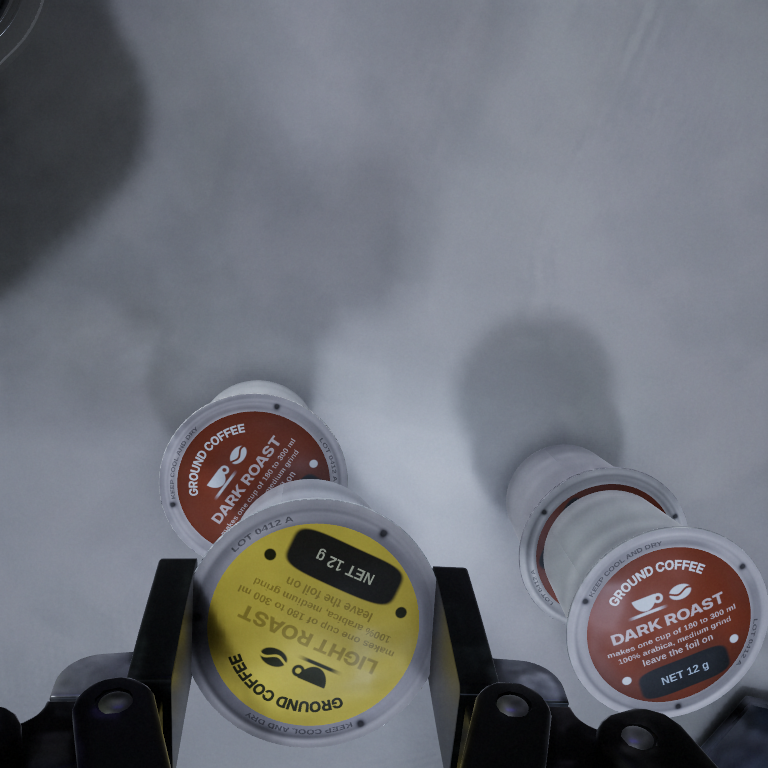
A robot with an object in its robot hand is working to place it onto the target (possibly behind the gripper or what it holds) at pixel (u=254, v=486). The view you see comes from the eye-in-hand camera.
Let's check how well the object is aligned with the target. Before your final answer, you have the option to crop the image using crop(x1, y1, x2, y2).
crop(90, 330, 480, 720)
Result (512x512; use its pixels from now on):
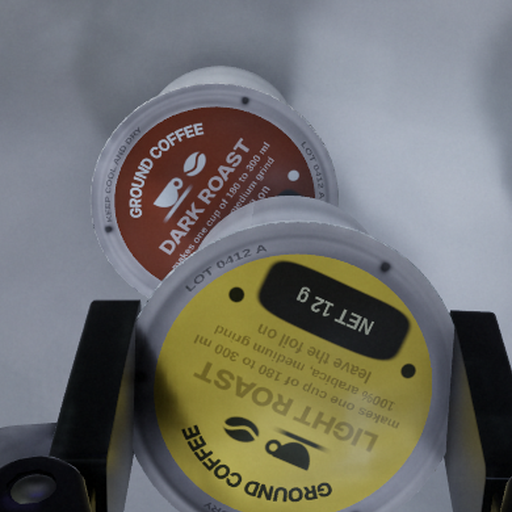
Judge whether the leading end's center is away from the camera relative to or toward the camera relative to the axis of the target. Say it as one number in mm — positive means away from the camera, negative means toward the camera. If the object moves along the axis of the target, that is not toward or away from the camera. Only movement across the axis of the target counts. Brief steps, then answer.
Leading end at (287, 292), target at (216, 205)
Gap along the axis ≈ 28.4 mm
Pushed straight on, it lands at (283, 235)
Its miss has a component of 31.1 px away from the camera
Scale that way ≈ 4.59 px/mm
Offset = 31.1 / 4.59 = 6.8 mm
=> 6.8
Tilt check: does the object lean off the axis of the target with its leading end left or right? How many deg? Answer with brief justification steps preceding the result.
Leading end at (287, 292)
30 mm back along its center line: (292, 351)
If it were straight, that would be at (293, 369)
The difference has a component of 1.7 px left
At about 6.28 px/mm, that's 1.7 / 6.28 = 0.3 mm
Its rear end leans asin(0.3 / 30) = 1° that way, so its leading end points right
=> 1° right
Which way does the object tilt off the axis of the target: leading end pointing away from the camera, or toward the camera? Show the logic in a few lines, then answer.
Leading end at (287, 292)
30 mm back along its center line: (292, 351)
If it were straight, that would be at (293, 369)
The difference has a component of 17.6 px toward the camera
At about 5.74 px/mm, that's 17.6 / 5.74 = 3.1 mm
Its rear end leans asin(3.1 / 30) = 6° that way, so its leading end points away from the camera
=> Away
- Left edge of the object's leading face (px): (185, 294)
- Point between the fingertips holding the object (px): (293, 350)
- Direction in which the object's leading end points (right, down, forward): [-0.10, -0.13, 0.99]
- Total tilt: 6°
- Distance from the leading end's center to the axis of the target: 15.3 mm
